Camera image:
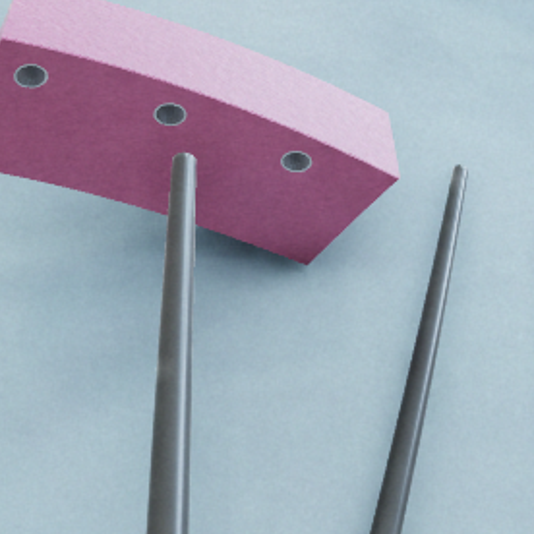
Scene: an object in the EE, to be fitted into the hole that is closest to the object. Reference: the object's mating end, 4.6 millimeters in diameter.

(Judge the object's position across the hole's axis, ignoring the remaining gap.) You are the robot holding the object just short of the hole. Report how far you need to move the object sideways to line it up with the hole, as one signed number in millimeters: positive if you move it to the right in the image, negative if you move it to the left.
-3 mm

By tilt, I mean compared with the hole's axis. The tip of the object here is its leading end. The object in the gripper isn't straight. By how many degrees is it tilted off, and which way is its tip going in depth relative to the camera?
4°, tip away from the camera

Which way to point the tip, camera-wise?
Toward the camera.

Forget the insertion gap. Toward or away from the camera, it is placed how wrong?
Too much toward the camera
